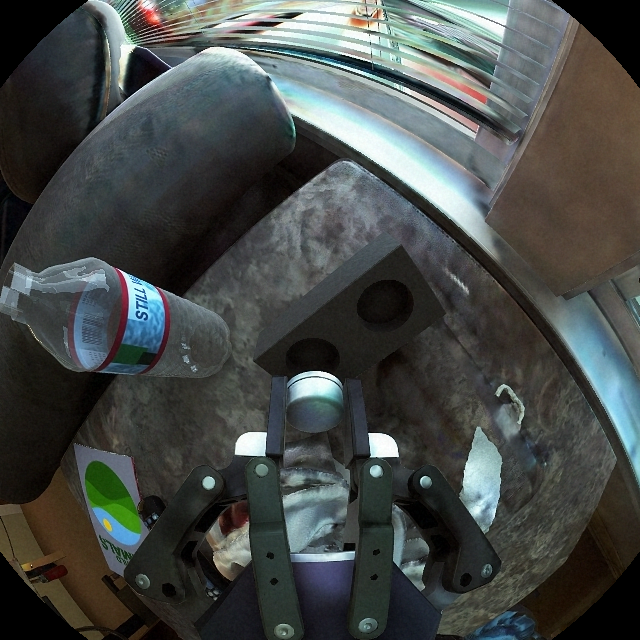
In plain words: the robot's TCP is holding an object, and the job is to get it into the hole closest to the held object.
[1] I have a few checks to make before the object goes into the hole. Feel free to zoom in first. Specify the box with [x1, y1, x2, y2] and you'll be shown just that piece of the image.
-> [240, 280, 380, 420]
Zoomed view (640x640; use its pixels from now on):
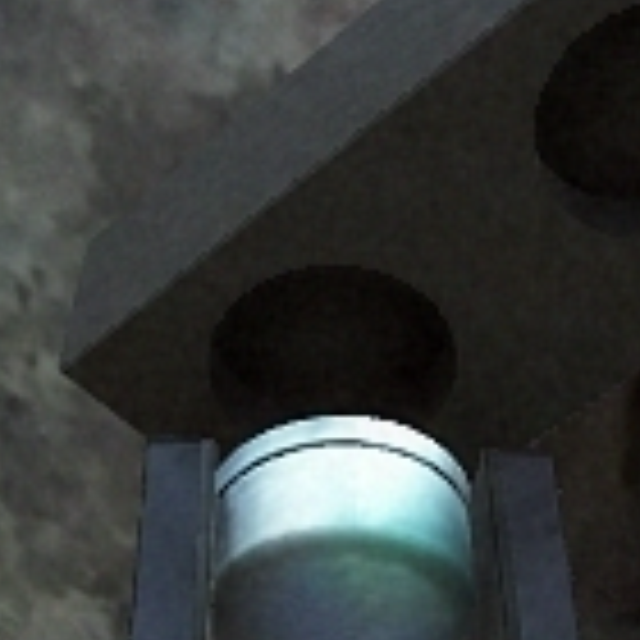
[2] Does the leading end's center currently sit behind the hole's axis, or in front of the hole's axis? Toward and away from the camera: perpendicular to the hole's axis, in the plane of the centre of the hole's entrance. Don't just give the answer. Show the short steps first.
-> Leading end at (338, 515), hole at (332, 368)
Gap along the axis ≈ 21.3 mm
Pushed straight in, it lands at (332, 388)
Its miss has a component of 20.2 px away from the viewer
Scale that way ≈ 6.46 px/mm
Offset = 20.2 / 6.46 = 3.1 mm
Final answer: behind
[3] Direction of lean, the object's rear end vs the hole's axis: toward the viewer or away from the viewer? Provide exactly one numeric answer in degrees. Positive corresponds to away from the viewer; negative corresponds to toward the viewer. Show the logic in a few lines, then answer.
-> If it were straight, the object would be seen about 46° from end-on
It's seen about 46° from end-on
Its rear end leans 46 - 46 = 0°
Final answer: 0
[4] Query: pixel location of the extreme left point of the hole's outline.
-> (207, 373)
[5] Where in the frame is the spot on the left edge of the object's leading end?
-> (203, 521)
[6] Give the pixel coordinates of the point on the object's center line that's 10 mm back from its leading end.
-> (342, 585)
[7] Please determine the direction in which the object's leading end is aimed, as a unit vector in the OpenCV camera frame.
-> [-0.06, -0.51, 0.86]
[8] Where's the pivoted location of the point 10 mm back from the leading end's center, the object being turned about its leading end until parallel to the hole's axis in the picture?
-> (341, 585)
